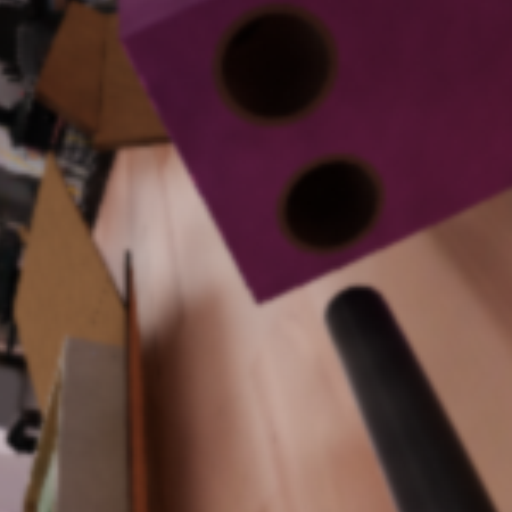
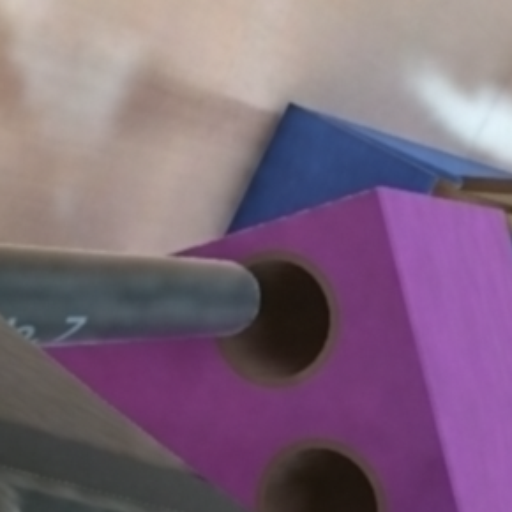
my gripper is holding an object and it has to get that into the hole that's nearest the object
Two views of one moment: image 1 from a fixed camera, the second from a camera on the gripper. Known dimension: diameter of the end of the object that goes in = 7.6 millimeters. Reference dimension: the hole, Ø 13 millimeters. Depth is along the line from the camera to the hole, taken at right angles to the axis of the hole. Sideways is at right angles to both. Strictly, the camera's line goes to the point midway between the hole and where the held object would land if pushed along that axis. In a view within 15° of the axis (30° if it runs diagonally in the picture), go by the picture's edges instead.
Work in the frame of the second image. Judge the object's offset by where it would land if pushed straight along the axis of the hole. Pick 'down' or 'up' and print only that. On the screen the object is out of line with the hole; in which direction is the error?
up
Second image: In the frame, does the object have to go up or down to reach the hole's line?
It has to go down in the frame.
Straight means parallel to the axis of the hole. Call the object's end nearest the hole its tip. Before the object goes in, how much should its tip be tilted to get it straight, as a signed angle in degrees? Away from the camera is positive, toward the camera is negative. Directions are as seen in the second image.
-2°
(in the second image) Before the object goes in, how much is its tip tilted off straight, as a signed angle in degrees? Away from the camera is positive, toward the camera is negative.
+2°
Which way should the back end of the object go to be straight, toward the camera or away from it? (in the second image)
Away from the camera, by 2°.
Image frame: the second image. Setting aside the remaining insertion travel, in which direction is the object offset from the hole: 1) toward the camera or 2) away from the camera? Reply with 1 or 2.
1
